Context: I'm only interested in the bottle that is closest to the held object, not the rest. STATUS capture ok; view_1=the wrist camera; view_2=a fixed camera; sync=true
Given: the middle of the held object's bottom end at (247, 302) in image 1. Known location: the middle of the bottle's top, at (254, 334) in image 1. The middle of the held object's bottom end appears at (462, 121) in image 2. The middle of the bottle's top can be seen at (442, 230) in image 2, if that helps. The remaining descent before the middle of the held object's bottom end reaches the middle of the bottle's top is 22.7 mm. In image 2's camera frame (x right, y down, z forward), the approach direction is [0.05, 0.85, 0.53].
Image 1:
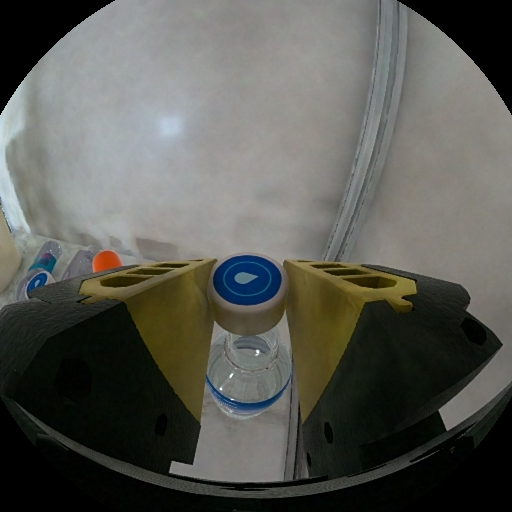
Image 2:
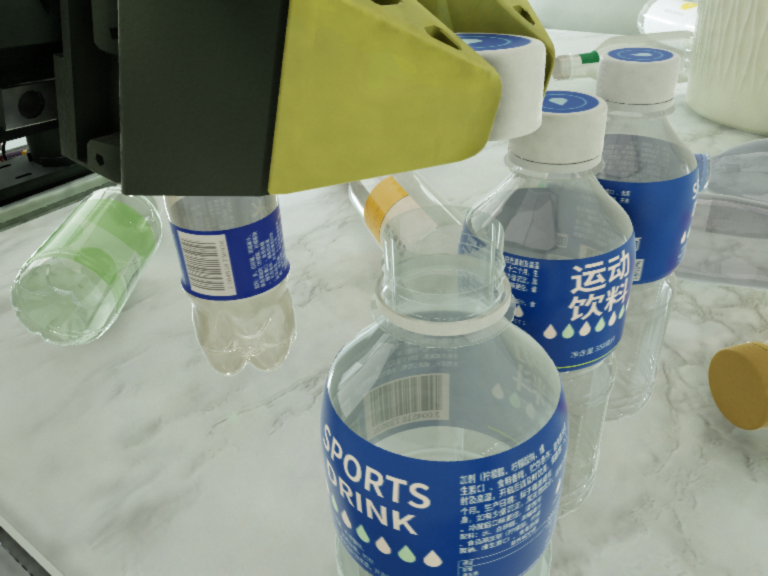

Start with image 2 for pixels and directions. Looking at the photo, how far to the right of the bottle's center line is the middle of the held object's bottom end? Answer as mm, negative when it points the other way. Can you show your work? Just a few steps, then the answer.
Bottom at (462, 121), bottle at (442, 230)
Gap along the axis ≈ 22.7 mm
Pushed straight on, it lands at (460, 223)
Its miss has a component of 17.9 px right
Scale that way ≈ 4.62 px/mm
Offset = 17.9 / 4.62 = 3.9 mm
So: +3.9

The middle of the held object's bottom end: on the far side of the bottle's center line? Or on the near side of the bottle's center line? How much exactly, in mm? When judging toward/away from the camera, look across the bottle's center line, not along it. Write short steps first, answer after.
Image 2: bottom at (462, 121), bottle at (442, 230)
Image 1: bottom at (247, 302), bottle at (254, 334)
Let g be the gap along the axis, d the offset away from image 2's camera, and s the offset to the right in image 2
s ≈ 3.9 mm
In image 2 it looks 21.7 mm out along the axis: 0.89 g + 0.45 d - 0.01 s = 21.7
In image 1 it looks -5.0 mm across the axis (right is positive): -0.83 d - 0.56 s = -5.0
Solving: g = 22.7 mm, d = 3.4 mm
So: far side, 3.4 mm

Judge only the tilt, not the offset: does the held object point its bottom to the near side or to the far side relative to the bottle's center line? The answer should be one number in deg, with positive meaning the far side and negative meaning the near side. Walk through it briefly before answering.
Bottom at (462, 121)
10 mm back along its center line: (464, 70)
If it were straight, that would be at (463, 71)
The difference has a component of 0.9 px to the far side
At about 1.29 px/mm, that's 0.9 / 1.29 = 0.7 mm
Its top leans asin(0.7 / 10) = 4° that way, so its bottom points to the near side
So: -4

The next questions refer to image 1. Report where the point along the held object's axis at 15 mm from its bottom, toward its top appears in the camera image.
(247, 277)

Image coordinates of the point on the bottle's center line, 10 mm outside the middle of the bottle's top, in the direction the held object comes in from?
(256, 323)

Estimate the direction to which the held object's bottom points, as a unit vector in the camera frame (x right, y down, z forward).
[-0.02, 0.76, 0.65]

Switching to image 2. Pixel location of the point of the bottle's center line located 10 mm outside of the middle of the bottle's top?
(442, 187)

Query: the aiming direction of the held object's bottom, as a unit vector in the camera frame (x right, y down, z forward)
[0.02, 0.88, 0.47]

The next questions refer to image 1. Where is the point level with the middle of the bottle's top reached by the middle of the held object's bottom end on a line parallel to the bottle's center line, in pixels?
(244, 329)
